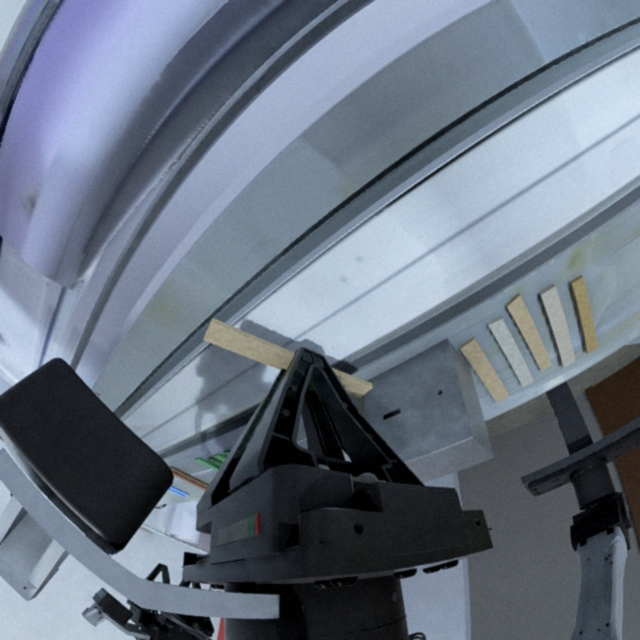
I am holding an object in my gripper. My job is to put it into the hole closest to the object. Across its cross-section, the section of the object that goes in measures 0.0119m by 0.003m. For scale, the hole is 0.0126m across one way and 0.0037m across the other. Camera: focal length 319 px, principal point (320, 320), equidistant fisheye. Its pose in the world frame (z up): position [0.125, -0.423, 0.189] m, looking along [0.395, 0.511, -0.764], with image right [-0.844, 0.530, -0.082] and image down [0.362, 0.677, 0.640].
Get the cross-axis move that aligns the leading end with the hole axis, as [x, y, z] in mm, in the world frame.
[6.3, 1.2, -5.1]
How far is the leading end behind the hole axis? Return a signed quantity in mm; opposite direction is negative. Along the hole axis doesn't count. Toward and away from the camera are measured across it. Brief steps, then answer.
Leading end at (366, 390), hole at (391, 414)
Gap along the axis ≈ 35.4 mm
Pushed straight in, it lands at (400, 417)
Its miss has a component of 9.1 px toward the viewer
Scale that way ≈ 1.14 px/mm
Offset = 9.1 / 1.14 = 8.0 mm
Answer: -8.0
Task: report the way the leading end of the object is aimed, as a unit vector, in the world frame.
[-0.40, 0.91, -0.14]
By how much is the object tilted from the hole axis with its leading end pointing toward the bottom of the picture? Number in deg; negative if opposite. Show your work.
Leading end at (366, 390)
50 mm back along its center line: (286, 361)
If it were straight, that would be at (301, 339)
The difference has a component of 26.9 px toward the bottom of the picture
At about 2.11 px/mm, that's 26.9 / 2.11 = 12.7 mm
Its back end leans asin(12.7 / 50) = 15° that way, so its leading end points toward the top of the picture
Answer: -15
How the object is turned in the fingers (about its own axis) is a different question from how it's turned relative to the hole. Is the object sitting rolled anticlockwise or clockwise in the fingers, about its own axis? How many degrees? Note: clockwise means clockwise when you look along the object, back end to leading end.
clockwise, 5°
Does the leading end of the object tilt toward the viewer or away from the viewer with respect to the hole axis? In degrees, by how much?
toward, 2°
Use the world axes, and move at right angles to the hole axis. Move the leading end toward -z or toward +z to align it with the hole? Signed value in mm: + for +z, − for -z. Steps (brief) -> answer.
Move toward the bottom of the picture ≈ 1.9 mm, along [0.77, 0.15, 0.62]
Move away from the viewer ≈ 8.0 mm, along [0.61, 0.12, -0.79]
z: 1.9 × 0.62 + 8.0 × -0.79 = -5.1 mm
Answer: -5.1
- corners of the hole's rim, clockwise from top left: (383, 415), (399, 408), (400, 413), (383, 420)
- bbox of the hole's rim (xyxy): [383, 408, 400, 420]
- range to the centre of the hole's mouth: 20.7 cm
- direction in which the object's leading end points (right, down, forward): [0.83, 0.38, 0.41]
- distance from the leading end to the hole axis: 8.2 mm
